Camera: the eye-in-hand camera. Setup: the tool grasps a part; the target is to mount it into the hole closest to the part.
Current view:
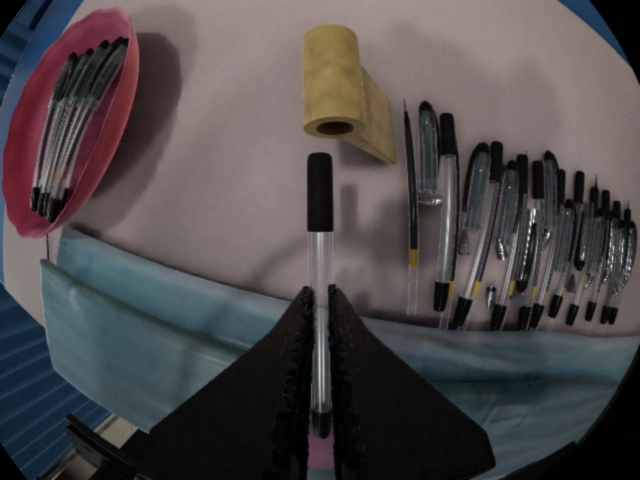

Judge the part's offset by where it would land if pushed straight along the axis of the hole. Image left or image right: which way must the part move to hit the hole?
Image right
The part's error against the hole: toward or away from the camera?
Away
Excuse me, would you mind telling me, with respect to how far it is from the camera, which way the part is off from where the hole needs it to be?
Too far from the camera
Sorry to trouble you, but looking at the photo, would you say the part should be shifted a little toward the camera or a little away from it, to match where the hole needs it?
toward
